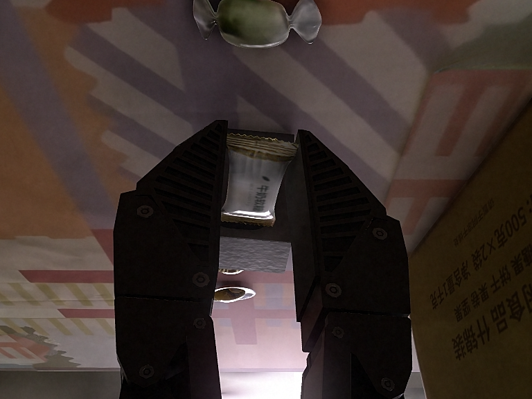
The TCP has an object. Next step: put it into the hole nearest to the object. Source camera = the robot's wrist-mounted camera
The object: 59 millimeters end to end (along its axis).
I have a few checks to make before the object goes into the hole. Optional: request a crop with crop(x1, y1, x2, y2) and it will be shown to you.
crop(170, 110, 320, 260)
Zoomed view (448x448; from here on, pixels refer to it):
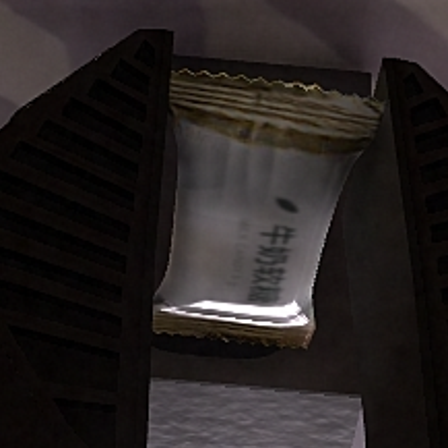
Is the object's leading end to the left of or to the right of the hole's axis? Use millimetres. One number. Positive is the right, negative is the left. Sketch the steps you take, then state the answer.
Leading end at [225, 339], hole at [210, 332]
Gap along the axis ≈ 2.1 mm
Pushed straight in, it lands at [225, 347]
Its miss has a component of 15.4 px to the right
Scale that way ≈ 6.48 px/mm
Offset = 15.4 / 6.48 = 2.4 mm
Final answer: 2.4
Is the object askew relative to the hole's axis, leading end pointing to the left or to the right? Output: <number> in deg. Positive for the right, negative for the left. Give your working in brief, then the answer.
Leading end at [225, 339]
50 mm back along its center line: [267, 124]
If it were straight, that would be at [239, 127]
The difference has a component of 27.9 px to the right
At about 8.1 px/mm, that's 27.9 / 8.1 = 3.4 mm
Its back end leans asin(3.4 / 50) = 4° that way, so its leading end points to the left
Final answer: -4
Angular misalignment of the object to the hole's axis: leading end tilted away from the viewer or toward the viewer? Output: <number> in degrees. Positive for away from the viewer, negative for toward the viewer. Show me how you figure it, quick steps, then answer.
Leading end at [225, 339]
50 mm back along its center line: [267, 124]
If it were straight, that would be at [239, 127]
The difference has a component of 4.8 px away from the viewer
At about 6.24 px/mm, that's 4.8 / 6.24 = 0.8 mm
Its back end leans asin(0.8 / 50) = 1° that way, so its leading end points toward the viewer
Final answer: -1
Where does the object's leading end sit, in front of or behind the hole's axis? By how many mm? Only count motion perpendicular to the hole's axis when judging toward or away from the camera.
2.5 mm in front
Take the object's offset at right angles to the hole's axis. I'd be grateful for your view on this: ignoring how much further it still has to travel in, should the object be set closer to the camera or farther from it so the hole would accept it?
farther
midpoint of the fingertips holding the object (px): [263, 132]
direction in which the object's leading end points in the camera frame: [-0.14, 0.57, 0.81]
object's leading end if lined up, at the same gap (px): [211, 325]
